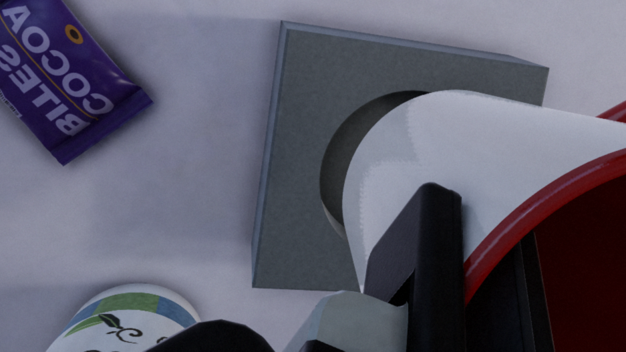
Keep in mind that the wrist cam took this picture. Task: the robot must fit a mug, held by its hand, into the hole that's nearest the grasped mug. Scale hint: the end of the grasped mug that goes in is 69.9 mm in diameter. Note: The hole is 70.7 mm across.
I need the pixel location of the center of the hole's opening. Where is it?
x=409, y=178

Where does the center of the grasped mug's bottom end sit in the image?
x=445, y=192

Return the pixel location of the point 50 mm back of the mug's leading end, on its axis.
x=510, y=256

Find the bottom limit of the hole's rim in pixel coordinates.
x=409, y=261

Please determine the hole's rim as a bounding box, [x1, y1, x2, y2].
[319, 91, 492, 261]

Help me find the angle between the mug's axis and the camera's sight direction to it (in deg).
26 degrees

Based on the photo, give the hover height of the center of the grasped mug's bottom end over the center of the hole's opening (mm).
54.3 mm

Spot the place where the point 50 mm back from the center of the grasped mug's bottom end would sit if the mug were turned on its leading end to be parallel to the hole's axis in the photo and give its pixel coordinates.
x=503, y=257

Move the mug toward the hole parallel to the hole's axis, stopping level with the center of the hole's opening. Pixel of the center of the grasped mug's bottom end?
x=406, y=148

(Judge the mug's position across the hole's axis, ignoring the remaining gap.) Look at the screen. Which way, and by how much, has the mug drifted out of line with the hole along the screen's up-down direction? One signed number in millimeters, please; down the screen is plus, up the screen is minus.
-12.2 mm

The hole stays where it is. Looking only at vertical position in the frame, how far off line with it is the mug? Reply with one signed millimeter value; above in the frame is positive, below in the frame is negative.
+12.2 mm
